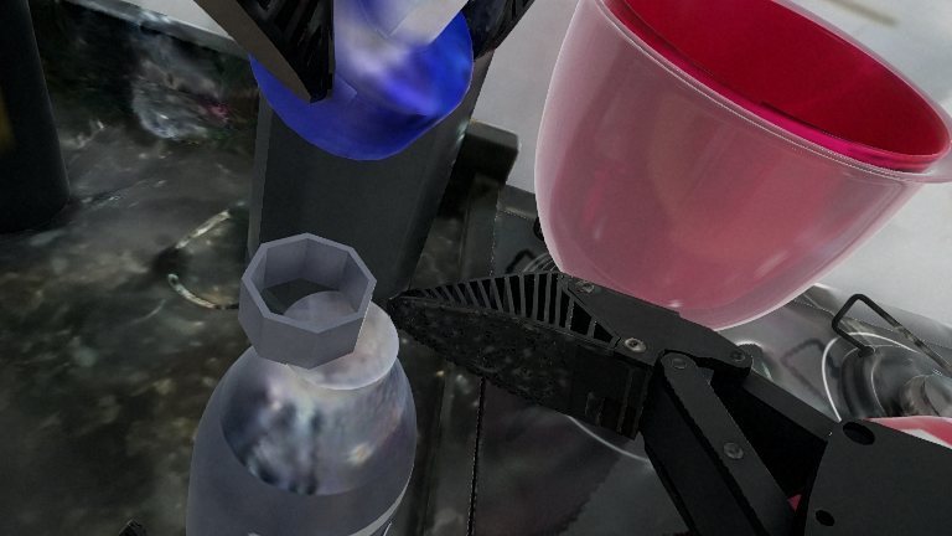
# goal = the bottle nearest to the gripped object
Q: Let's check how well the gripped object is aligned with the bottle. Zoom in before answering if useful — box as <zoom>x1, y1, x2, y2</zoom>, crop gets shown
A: <zoom>80, 0, 560, 480</zoom>
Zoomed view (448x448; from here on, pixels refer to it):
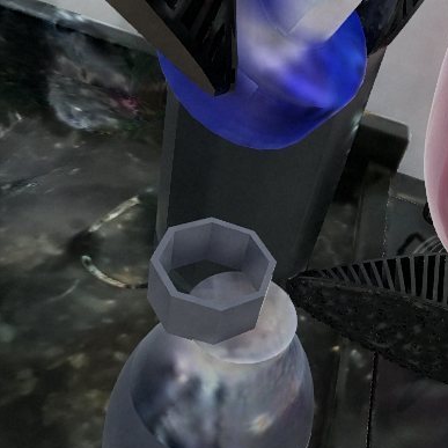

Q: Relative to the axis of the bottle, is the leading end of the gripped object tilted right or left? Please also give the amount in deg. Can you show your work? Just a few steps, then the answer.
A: Leading end at (245, 67)
10 mm back along its center line: (274, 35)
If it were straight, that would be at (255, 10)
The difference has a component of 22.7 px right
At about 6.72 px/mm, that's 22.7 / 6.72 = 3.4 mm
Its upper end leans asin(3.4 / 10) = 20° that way, so its leading end points left
Answer: Left, 20°

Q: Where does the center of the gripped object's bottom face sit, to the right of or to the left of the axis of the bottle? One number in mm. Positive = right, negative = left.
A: -1.5

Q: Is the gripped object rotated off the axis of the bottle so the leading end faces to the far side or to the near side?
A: Far side

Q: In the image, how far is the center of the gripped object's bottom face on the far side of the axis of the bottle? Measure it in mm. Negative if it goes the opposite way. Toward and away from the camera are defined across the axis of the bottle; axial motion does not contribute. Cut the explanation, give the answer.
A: 9.9

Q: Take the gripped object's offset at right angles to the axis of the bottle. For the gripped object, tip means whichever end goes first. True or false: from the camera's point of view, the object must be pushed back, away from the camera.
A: False
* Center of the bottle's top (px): (216, 260)
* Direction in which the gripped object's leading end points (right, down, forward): [-0.61, 0.25, 0.75]
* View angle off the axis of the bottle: 41°
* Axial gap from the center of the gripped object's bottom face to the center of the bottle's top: 38.0 mm
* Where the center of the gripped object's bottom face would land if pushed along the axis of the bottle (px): (215, 225)
